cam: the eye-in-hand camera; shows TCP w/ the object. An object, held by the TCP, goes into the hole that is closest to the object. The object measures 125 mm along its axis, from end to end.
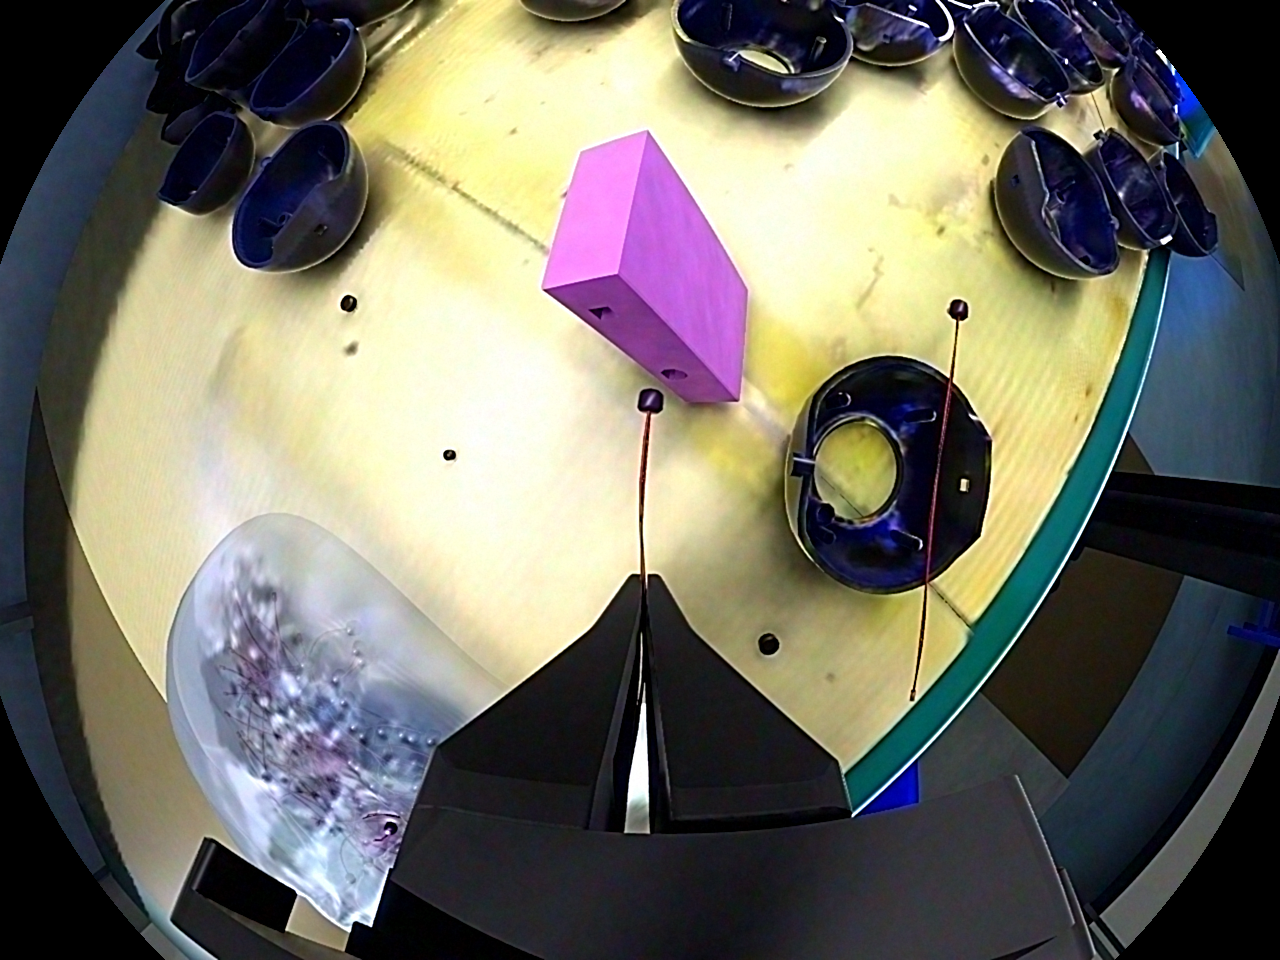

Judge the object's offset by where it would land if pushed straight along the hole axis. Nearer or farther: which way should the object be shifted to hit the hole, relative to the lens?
Farther
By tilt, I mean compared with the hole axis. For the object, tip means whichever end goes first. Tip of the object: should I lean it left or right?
Right.
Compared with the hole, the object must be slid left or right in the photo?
Right
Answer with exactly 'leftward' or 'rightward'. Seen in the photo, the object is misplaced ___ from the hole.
leftward
